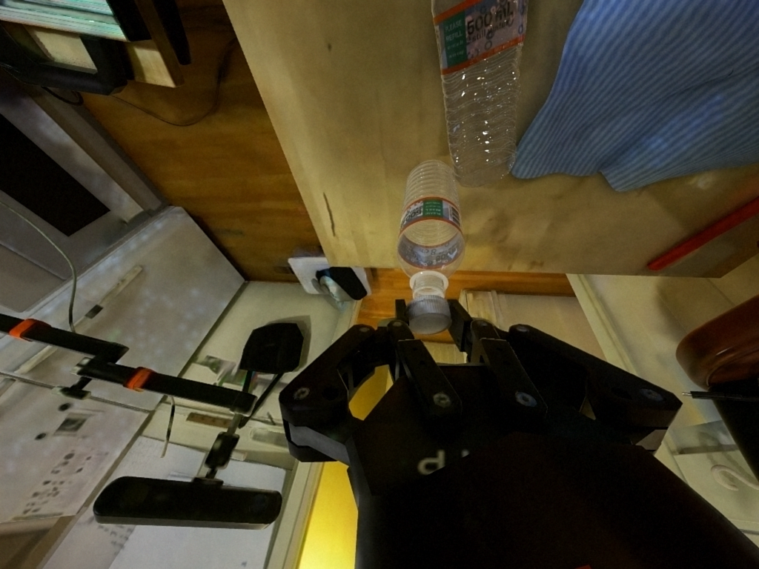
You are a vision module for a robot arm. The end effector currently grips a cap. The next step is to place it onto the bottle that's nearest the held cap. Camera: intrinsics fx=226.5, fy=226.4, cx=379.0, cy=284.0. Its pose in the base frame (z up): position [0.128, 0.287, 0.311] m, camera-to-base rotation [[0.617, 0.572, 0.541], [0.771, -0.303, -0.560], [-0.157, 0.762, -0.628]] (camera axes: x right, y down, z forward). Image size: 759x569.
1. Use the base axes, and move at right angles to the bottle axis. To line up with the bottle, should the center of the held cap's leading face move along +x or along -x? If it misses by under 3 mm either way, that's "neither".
+x
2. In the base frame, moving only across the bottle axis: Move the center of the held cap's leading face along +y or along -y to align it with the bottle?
-y
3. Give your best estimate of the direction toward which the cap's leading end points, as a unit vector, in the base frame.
[-0.07, -0.14, -0.99]
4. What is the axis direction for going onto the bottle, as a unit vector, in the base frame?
[0.00, 0.00, -1.00]
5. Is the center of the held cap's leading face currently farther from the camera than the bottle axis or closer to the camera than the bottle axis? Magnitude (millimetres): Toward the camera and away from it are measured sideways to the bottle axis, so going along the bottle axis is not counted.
Closer, 11.3 mm
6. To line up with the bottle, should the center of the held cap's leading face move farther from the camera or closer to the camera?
Farther
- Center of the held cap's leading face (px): (426, 307)
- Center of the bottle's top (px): (428, 297)
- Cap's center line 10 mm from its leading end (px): (428, 319)
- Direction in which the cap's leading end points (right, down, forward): [0.00, -0.75, 0.66]
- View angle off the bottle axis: 53°
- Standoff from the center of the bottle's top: 18.1 mm
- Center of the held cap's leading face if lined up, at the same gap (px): (427, 316)
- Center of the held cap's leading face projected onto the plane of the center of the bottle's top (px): (427, 288)
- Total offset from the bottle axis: 11.3 mm
